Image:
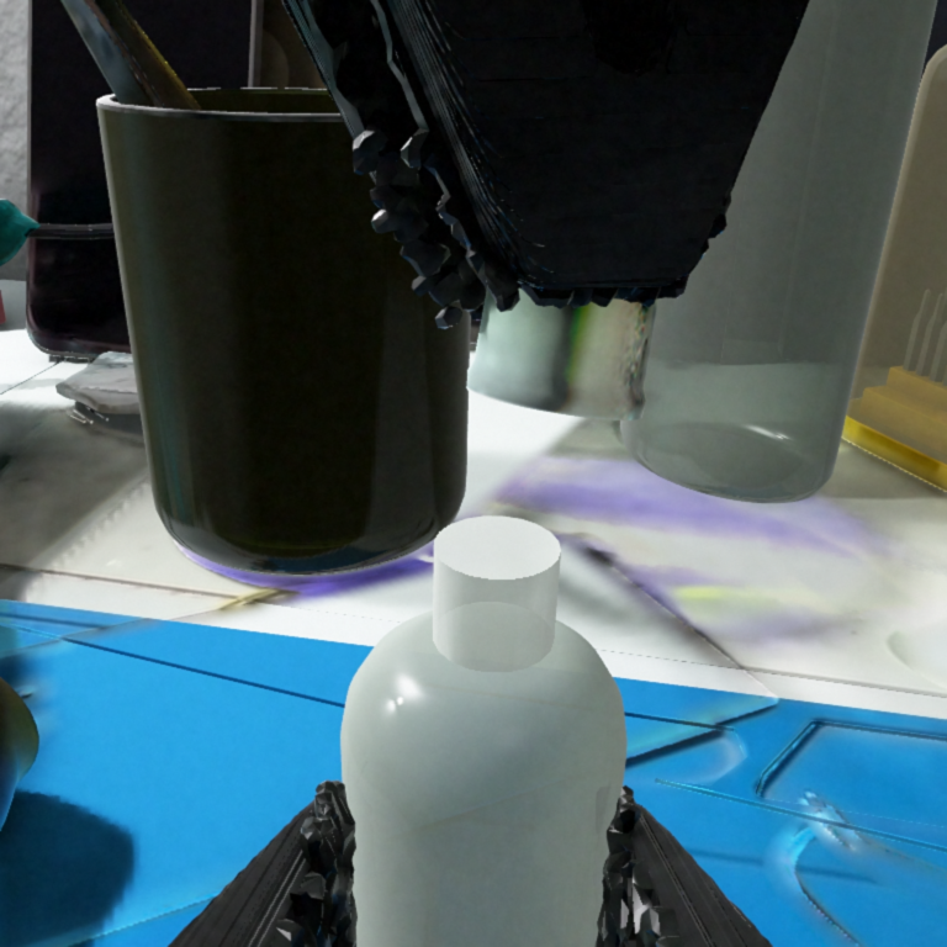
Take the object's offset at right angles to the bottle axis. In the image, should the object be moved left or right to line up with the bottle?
Left

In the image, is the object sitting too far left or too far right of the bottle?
Right

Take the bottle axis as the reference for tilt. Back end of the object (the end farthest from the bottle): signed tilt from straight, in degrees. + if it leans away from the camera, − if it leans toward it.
14°

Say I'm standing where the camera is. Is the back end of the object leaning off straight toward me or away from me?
Away

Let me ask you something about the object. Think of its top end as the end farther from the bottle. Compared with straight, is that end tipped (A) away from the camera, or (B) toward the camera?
A

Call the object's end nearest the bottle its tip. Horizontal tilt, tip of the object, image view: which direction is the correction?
Right

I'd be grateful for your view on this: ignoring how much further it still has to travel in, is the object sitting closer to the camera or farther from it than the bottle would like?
farther

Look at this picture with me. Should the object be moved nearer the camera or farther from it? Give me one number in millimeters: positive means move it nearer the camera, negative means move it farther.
+3.5 mm
